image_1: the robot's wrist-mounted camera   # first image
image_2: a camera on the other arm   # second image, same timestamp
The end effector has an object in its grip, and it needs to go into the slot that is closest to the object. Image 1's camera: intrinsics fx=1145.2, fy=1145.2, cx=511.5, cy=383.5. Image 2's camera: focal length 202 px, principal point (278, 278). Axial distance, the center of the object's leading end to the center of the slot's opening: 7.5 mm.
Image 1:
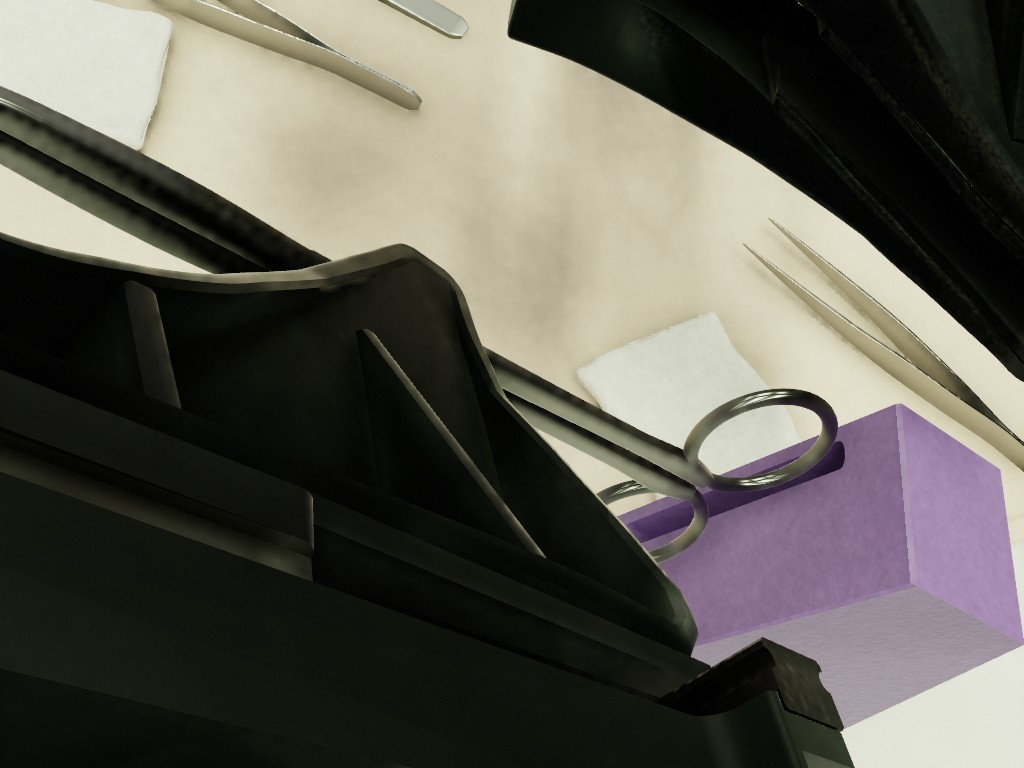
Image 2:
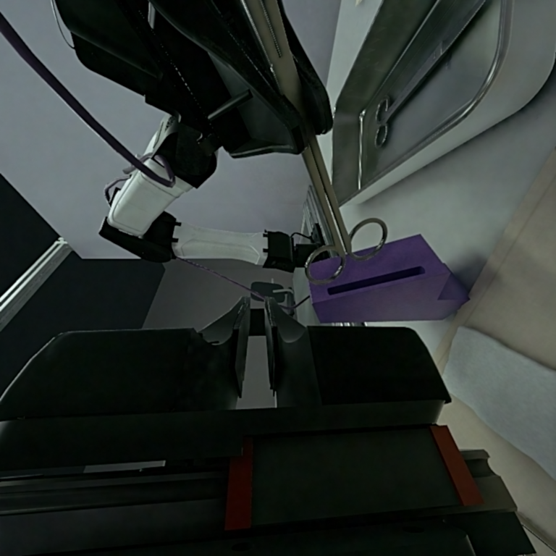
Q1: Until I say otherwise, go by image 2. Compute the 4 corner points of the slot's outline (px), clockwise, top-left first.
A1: (326, 288), (422, 265), (427, 272), (328, 295)
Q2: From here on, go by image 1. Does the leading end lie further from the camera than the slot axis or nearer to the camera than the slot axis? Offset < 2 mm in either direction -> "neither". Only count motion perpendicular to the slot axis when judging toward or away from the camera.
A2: Nearer
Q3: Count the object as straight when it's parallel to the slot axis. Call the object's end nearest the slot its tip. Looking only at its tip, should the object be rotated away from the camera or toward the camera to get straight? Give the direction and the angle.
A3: Toward the camera, 9.6°
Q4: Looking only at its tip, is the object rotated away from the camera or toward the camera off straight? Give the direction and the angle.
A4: Away from the camera, 9.6°
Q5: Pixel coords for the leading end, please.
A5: (741, 509)
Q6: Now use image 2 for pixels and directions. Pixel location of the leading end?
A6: (351, 268)
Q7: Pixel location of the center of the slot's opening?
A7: (373, 281)
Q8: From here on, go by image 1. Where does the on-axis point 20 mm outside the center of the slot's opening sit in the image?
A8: (656, 463)
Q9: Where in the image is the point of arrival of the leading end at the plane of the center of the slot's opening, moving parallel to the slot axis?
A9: (767, 522)
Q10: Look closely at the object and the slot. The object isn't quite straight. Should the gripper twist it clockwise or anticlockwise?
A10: clockwise
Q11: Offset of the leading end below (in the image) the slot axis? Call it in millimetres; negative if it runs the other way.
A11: 0.1
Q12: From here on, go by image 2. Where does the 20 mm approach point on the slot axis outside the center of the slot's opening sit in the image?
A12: (373, 262)
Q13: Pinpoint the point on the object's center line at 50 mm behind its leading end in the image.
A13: (329, 206)
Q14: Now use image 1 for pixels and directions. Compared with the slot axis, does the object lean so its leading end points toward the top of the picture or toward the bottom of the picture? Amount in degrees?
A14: Up, 0.3°
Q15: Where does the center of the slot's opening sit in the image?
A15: (723, 499)
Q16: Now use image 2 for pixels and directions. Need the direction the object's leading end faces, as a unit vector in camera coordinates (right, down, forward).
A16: [0.46, 0.62, 0.64]
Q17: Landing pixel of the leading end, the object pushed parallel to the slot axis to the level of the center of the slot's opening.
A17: (352, 275)
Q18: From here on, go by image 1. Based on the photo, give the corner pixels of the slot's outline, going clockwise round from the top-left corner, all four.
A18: (623, 525), (844, 438), (845, 467), (621, 550)
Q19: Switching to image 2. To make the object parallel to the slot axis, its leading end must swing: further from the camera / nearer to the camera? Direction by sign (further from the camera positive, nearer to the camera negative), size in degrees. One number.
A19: 4.1
